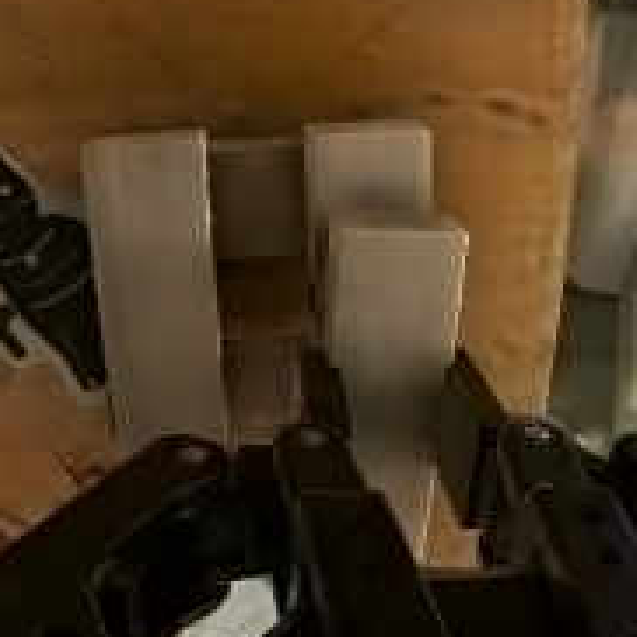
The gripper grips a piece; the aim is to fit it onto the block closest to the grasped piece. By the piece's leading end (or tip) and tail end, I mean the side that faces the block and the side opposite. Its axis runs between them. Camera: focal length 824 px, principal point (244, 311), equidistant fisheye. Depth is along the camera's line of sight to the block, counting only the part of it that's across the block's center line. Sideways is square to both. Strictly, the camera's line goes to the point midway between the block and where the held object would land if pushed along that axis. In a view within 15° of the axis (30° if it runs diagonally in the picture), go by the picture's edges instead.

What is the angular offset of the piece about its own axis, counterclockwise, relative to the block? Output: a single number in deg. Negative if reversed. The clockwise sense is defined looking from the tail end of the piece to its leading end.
-5

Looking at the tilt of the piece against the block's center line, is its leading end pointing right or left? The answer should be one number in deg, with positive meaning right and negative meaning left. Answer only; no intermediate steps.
+1

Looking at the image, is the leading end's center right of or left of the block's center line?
left

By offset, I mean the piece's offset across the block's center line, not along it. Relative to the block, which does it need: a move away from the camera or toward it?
toward

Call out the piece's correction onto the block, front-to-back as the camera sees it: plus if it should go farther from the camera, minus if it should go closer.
-14.6 mm

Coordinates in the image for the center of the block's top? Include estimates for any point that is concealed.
(374, 308)

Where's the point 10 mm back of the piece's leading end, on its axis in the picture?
(383, 402)

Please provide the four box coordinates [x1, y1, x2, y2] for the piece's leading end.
[307, 208, 450, 524]

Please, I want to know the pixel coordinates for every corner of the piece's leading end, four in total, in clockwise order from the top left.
(330, 208), (450, 213), (410, 523), (307, 524)

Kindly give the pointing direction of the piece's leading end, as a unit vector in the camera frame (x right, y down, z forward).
[-0.01, -0.36, 0.93]

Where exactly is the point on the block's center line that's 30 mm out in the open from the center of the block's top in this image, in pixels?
(402, 367)

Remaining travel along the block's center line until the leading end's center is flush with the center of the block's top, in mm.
2.6 mm

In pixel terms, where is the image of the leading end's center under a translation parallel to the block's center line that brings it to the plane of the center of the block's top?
(373, 376)
